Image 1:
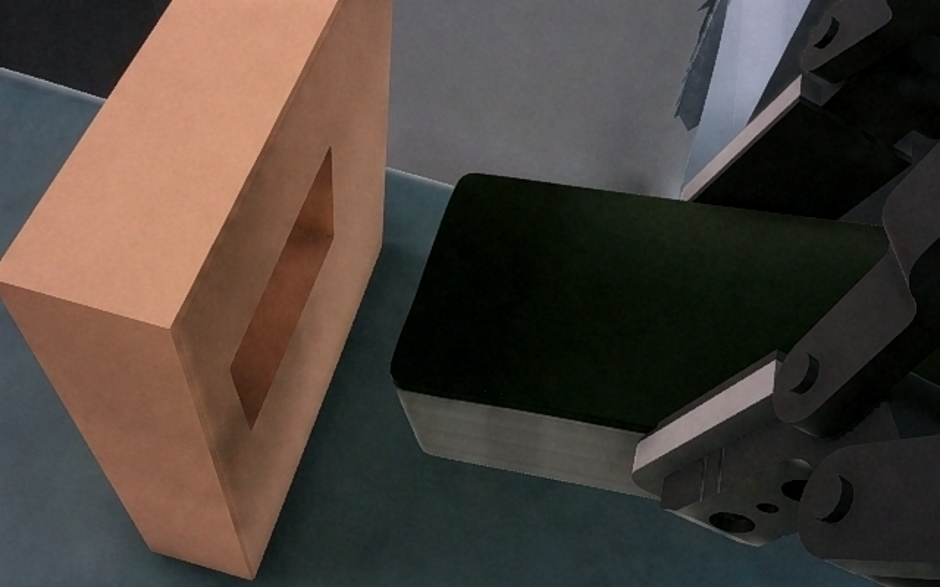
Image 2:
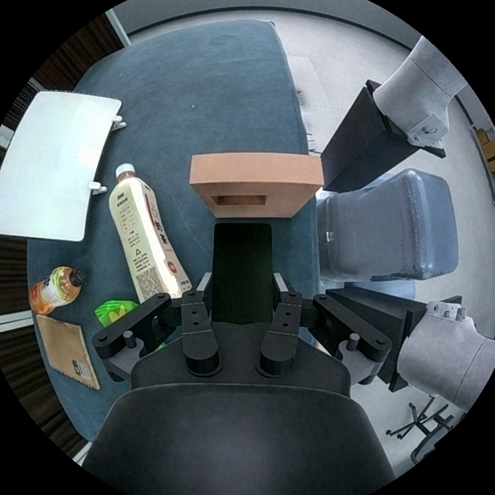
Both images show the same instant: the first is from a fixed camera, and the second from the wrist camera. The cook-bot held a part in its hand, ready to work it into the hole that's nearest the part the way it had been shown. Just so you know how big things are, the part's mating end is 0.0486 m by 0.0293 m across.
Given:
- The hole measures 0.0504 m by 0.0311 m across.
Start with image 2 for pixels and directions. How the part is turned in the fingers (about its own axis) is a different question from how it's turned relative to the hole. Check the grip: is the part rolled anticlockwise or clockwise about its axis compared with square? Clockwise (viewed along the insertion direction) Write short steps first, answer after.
Across its leading end, its midline runs from (217, 228) to (268, 229)
Square in the fingers, that would run from (217, 228) to (268, 228)
So it's rolled about 2° clockwise
Final answer: Clockwise
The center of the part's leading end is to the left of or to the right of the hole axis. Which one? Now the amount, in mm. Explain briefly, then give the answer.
Leading end at (242, 228), hole at (239, 200)
Gap along the axis ≈ 27.3 mm
Pushed straight in, it lands at (243, 199)
Its miss has a component of 3.3 px to the right
Scale that way ≈ 1.06 px/mm
Offset = 3.3 / 1.06 = 3.1 mm
Final answer: Right, 3.1 mm
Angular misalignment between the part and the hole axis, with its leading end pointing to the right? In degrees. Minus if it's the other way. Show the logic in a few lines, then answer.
Leading end at (242, 228)
50 mm back along its center line: (242, 283)
If it were straight, that would be at (242, 283)
The difference has a component of 0.8 px to the left
At about 1.14 px/mm, that's 0.8 / 1.14 = 0.7 mm
Its rear end leans asin(0.7 / 50) = 1° that way, so its leading end points to the right
Final answer: +1
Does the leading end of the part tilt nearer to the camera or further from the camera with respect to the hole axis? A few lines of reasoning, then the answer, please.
If it were straight, the part would be seen about 81° from end-on
It's seen about 69° from end-on
Its rear end leans 81 - 69 = 12° nearer to the camera, so its leading end points further from the camera
Final answer: Further
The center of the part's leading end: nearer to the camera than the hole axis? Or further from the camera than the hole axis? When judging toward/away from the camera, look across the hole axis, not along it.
Nearer
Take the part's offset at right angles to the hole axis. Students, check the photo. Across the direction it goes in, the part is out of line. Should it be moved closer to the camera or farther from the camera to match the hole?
Farther
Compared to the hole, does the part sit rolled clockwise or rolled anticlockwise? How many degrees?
Clockwise, 3°
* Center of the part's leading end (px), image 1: (432, 311)
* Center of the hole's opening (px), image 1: (289, 292)
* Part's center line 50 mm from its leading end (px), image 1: (702, 356)
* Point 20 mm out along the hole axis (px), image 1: (390, 320)
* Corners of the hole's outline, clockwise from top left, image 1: (331, 142), (334, 237), (247, 441), (229, 365)
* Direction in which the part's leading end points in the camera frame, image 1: [-0.96, -0.15, 0.22]
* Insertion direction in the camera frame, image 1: [-0.96, -0.27, 0.05]
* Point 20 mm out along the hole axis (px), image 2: (239, 221)
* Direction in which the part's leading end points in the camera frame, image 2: [0.01, -0.96, 0.26]
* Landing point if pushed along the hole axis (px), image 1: (294, 273)
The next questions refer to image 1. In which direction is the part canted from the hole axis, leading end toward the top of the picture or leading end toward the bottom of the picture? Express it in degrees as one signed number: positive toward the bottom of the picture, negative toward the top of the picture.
+6
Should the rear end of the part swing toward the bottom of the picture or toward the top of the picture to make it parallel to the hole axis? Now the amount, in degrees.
Down, 6°
